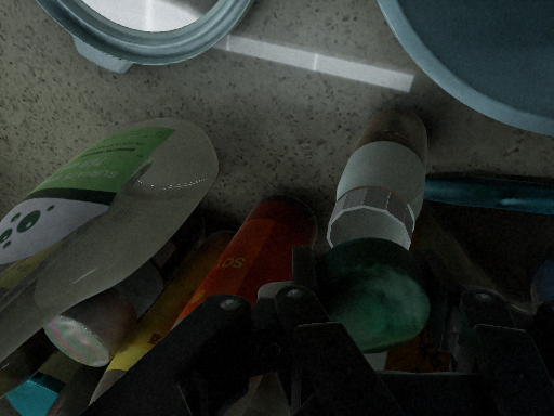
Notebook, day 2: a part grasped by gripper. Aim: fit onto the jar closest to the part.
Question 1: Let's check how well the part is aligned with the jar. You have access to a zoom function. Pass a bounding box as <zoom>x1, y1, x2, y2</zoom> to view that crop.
<zoom>240, 120, 470, 350</zoom>
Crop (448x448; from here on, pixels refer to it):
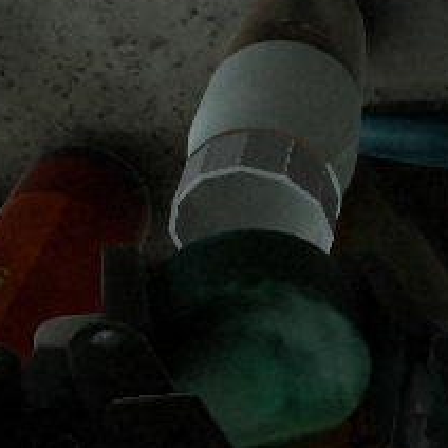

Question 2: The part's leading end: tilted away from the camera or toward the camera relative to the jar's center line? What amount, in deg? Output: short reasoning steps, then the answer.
Leading end at (241, 314)
10 mm back along its center line: (249, 351)
If it were straight, that would be at (232, 352)
The difference has a component of 3.6 px toward the camera
At about 3.73 px/mm, that's 3.6 / 3.73 = 1.0 mm
Its back end leans asin(1.0 / 10) = 6° that way, so its leading end points away from the camera
Final answer: 6 degrees away

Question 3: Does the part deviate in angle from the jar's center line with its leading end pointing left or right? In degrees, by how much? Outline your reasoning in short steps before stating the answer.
Leading end at (241, 314)
10 mm back along its center line: (249, 351)
If it were straight, that would be at (232, 352)
The difference has a component of 16.4 px right
At about 5.61 px/mm, that's 16.4 / 5.61 = 2.9 mm
Its back end leans asin(2.9 / 10) = 17° that way, so its leading end points left
Final answer: 17 degrees left

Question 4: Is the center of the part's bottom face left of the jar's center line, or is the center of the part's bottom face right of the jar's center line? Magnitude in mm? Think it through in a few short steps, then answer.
Leading end at (241, 314), jar at (247, 233)
Gap along the axis ≈ 27.6 mm
Pushed straight on, it lands at (262, 227)
Its miss has a component of 12.5 px right
Scale that way ≈ 4.66 px/mm
Offset = 12.5 / 4.66 = 2.7 mm
Final answer: 2.7 mm right

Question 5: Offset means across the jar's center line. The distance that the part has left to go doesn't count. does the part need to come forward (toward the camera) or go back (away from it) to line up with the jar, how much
back, 2.7 mm

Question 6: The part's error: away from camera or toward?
Toward the camera.
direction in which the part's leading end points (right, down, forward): [0.02, -0.52, 0.85]
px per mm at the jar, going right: 4.6
